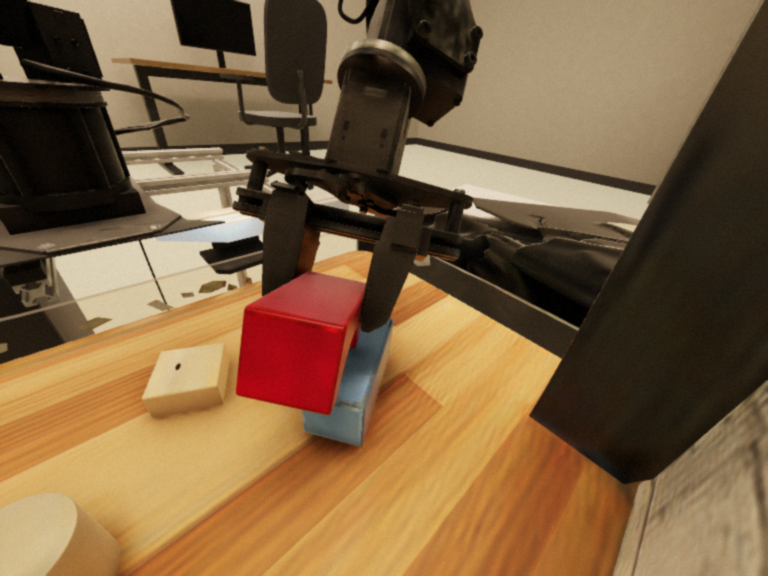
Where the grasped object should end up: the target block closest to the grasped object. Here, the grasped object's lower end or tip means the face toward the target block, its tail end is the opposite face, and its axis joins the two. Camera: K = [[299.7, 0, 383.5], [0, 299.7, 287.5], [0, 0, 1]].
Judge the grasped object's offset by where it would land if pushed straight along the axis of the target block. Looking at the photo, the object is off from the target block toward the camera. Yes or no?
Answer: Yes
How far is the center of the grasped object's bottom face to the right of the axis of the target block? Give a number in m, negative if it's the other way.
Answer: -0.0182
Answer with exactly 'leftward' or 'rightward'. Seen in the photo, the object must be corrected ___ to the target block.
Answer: rightward
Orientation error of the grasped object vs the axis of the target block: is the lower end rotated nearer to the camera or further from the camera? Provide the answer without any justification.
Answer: Nearer
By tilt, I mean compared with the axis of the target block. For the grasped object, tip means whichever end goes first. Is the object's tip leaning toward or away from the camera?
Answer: It's leaning toward the camera.
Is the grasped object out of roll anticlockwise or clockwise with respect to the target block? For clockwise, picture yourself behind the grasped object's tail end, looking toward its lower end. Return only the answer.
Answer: Anticlockwise
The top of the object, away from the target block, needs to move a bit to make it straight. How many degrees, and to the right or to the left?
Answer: 10° to the left
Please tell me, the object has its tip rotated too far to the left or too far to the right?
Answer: Too far to the left.
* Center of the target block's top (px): (353, 348)
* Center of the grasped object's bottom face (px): (311, 362)
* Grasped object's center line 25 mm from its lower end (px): (320, 303)
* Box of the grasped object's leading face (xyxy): [234, 328, 358, 420]
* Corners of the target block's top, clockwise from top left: (346, 307), (394, 317), (364, 408), (298, 391)
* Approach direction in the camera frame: [-0.08, 0.84, 0.54]
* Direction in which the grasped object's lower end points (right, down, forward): [-0.20, 0.95, 0.23]
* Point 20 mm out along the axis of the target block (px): (354, 316)
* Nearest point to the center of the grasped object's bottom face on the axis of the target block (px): (354, 328)
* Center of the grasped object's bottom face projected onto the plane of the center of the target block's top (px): (312, 383)
